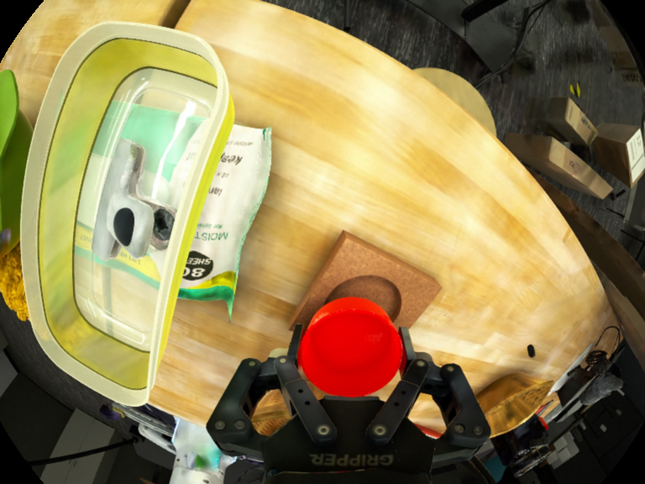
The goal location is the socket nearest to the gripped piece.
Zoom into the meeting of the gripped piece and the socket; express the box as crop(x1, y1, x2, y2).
crop(240, 230, 420, 410)
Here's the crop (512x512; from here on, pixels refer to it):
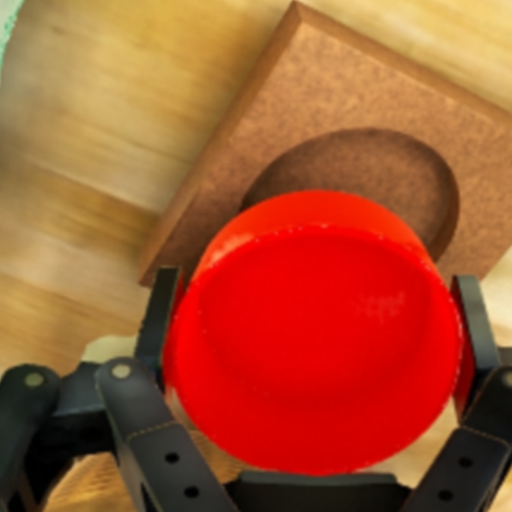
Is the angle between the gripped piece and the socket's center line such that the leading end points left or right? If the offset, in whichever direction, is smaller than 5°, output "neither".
neither
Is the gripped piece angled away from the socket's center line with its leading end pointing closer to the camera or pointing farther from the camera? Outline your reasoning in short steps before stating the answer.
If it were straight, the gripped piece would be seen about 45° from end-on
It's seen about 25° from end-on
Its tail end leans 45 - 25 = 20° closer to the camera, so its leading end points farther from the camera
Final answer: farther
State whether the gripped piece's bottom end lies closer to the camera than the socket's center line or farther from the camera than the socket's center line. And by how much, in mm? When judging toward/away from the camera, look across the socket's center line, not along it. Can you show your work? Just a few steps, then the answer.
Leading end at (314, 304), socket at (350, 227)
Gap along the axis ≈ 29.7 mm
Pushed straight in, it lands at (301, 240)
Its miss has a component of 1.2 px farther from the camera
Scale that way ≈ 2.38 px/mm
Offset = 1.2 / 2.38 = 0.5 mm
Final answer: 0.5 mm farther
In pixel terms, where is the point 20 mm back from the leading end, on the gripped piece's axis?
(315, 335)
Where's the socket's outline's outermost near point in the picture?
(328, 132)
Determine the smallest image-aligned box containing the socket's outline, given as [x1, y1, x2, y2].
[235, 127, 459, 309]
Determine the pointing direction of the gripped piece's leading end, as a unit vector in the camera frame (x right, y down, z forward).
[0.09, -0.07, 0.99]
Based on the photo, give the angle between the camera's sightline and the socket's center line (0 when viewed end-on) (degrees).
39
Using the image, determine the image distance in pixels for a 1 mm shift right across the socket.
3.1
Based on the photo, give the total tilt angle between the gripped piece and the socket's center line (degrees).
20
